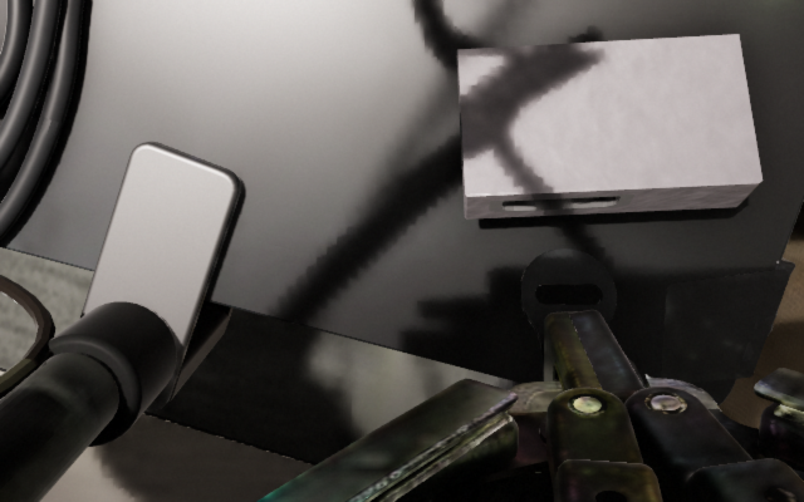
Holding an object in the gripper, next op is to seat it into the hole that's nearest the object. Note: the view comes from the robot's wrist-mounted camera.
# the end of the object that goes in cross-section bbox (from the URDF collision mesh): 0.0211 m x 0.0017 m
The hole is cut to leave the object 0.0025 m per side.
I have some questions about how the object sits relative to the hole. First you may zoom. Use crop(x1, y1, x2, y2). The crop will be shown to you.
crop(430, 130, 670, 370)
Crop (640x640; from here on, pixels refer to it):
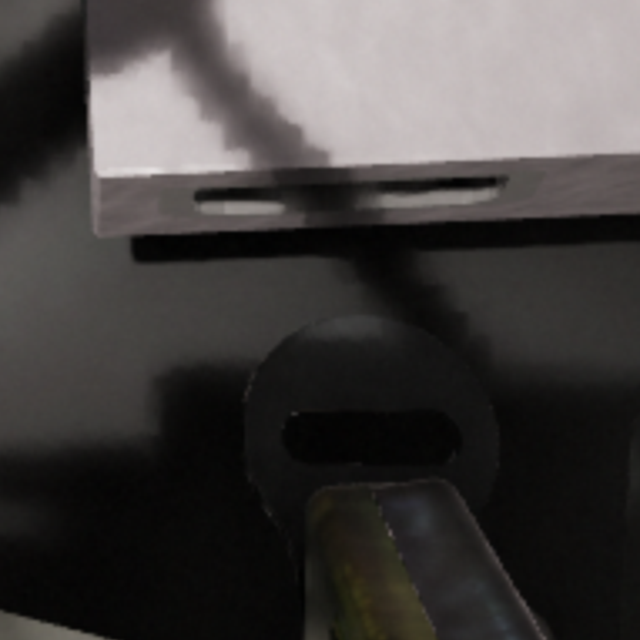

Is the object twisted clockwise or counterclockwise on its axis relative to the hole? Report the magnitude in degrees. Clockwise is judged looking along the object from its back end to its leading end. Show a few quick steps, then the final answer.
Across its leading end, its midline runs from x=295, y=313 to x=421, y=315
Matched to the hole, that would run from x=294, y=316 to x=423, y=312
So it's rolled about 8° clockwise
Answer: clockwise, 8°

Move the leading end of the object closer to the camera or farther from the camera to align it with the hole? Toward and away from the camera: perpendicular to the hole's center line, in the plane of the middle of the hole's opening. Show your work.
Leading end at x=358, y=314, hole at x=347, y=196
Gap along the axis ≈ 11.2 mm
Pushed straight in, it lands at x=347, y=186
Its miss has a component of 9.5 px closer to the camera
Scale that way ≈ 3.99 px/mm
Offset = 9.5 / 3.99 = 2.4 mm
Answer: farther
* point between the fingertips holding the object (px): x=371, y=592
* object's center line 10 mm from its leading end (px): x=367, y=431
